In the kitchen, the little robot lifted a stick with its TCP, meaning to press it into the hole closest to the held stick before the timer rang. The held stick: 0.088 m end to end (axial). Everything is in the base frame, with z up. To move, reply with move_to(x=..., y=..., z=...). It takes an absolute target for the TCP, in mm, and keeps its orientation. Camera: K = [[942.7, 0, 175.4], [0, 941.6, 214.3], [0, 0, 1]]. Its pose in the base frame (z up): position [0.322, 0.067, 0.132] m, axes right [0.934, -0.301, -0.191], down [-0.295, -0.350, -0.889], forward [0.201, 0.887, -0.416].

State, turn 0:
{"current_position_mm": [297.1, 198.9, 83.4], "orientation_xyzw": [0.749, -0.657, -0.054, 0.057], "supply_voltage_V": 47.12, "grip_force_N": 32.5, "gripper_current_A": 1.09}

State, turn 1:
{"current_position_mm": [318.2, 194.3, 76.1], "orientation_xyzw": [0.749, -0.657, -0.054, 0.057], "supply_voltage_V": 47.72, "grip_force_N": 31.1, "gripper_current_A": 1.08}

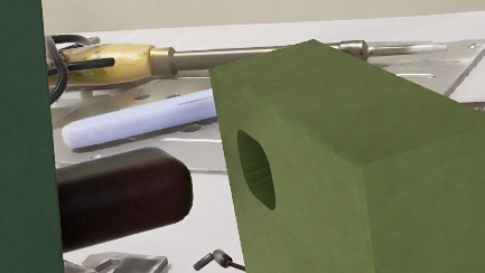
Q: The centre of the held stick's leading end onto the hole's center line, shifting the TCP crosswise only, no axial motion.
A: move_to(x=318.2, y=192.9, z=74.6)
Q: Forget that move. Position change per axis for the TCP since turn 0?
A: [21.1, -4.6, -7.3]
